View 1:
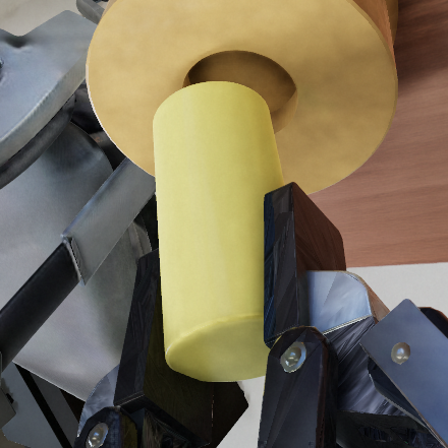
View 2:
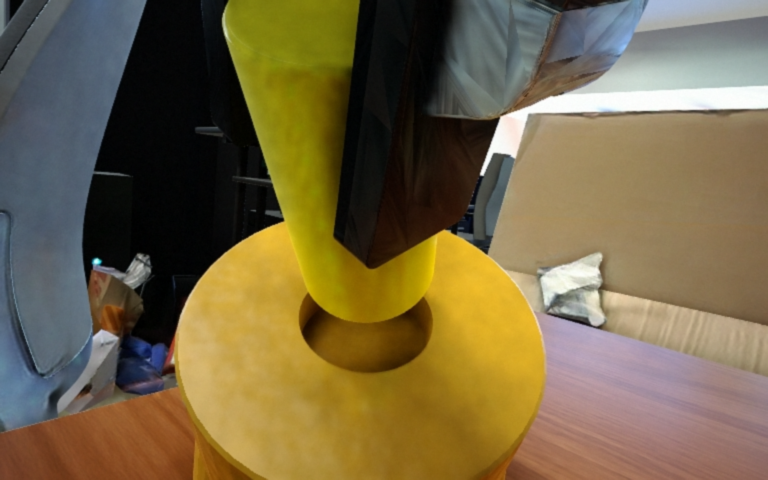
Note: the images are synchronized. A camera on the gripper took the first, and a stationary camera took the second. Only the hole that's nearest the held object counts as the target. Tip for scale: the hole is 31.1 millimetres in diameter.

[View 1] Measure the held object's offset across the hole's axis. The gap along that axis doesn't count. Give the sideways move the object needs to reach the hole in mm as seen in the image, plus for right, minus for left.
+6.3 mm
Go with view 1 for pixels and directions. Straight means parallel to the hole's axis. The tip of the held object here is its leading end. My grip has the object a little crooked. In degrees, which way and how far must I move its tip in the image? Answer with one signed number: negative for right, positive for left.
-13.4°
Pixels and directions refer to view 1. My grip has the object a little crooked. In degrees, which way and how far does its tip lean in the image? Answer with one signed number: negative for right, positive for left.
13.4°
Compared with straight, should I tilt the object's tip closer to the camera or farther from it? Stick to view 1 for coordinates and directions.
Farther from the camera.
